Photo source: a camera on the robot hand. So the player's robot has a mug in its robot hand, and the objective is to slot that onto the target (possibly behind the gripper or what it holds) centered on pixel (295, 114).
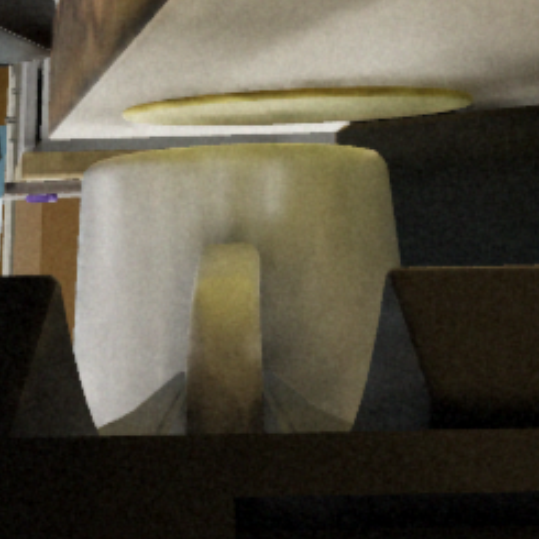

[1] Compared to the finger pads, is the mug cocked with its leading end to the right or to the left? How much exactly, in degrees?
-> 1° left
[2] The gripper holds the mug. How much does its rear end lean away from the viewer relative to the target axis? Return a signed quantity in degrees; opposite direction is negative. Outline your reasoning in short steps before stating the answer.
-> If it were straight, the mug would be seen about 89° from end-on
It's seen about 84° from end-on
Its rear end leans 89 - 84 = 5° toward the viewer, so its leading end points away from the viewer
Final answer: -5
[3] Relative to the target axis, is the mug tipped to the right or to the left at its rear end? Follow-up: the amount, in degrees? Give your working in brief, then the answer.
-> Leading end at [234, 160]
50 mm back along its center line: [244, 389]
If it were straight, that would be at [243, 386]
The difference has a component of 1.1 px to the right
At about 4.4 px/mm, that's 1.1 / 4.4 = 0.2 mm
Its rear end leans asin(0.2 / 50) = 0° that way
Final answer: 0°
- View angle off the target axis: 86°
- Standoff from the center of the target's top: 8.3 mm
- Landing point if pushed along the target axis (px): [232, 125]
